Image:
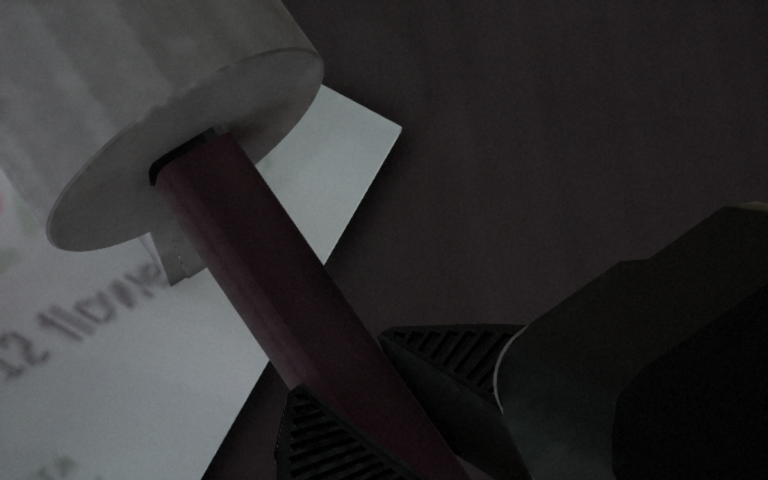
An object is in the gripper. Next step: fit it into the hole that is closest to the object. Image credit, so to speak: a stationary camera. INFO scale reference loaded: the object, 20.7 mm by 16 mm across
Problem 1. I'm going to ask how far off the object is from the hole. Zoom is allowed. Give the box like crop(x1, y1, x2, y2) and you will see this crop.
crop(90, 100, 460, 470)
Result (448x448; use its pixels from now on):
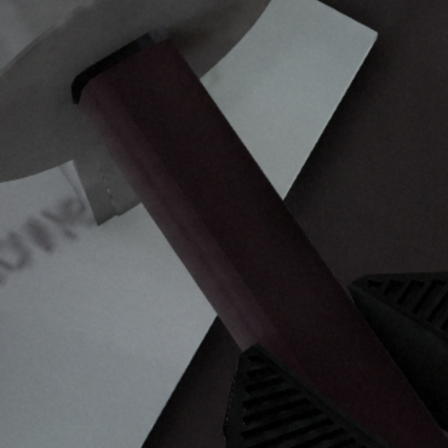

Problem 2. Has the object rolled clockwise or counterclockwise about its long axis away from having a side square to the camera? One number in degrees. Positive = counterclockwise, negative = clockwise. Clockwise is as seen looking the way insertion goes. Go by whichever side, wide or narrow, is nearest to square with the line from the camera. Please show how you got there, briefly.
Across its leading end, its midline runs from (80, 98) to (169, 51)
Square to the camera, that would run from (80, 104) to (169, 44)
So it's rolled about 20° clockwise
Answer: -20

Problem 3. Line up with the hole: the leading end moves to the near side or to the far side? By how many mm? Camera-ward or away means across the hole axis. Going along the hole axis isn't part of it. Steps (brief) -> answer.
Leading end at (125, 74), hole at (120, 65)
Gap along the axis ≈ 2.3 mm
Pushed straight in, it lands at (118, 65)
Its miss has a component of 1.0 px to the near side
Scale that way ≈ 1.67 px/mm
Offset = 1.0 / 1.67 = 0.6 mm
Answer: 0.6 mm to the far side

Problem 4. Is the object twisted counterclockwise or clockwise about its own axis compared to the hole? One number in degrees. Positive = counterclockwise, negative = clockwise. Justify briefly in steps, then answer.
Across its leading end, its midline runs from (80, 98) to (169, 51)
Matched to the hole, that would run from (79, 101) to (170, 47)
So it's rolled about 9° clockwise
Answer: -9

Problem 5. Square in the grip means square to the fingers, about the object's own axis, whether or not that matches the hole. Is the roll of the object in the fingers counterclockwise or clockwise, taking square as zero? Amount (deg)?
6 degrees clockwise

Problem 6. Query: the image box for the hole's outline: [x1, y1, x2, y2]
[71, 25, 168, 105]

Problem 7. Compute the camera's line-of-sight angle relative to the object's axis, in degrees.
73

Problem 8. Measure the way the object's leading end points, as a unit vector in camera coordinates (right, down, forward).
[-0.56, -0.80, 0.21]

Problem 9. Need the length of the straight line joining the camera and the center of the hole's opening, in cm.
50.2 cm

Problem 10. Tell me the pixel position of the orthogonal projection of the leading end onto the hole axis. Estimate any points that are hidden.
(126, 74)
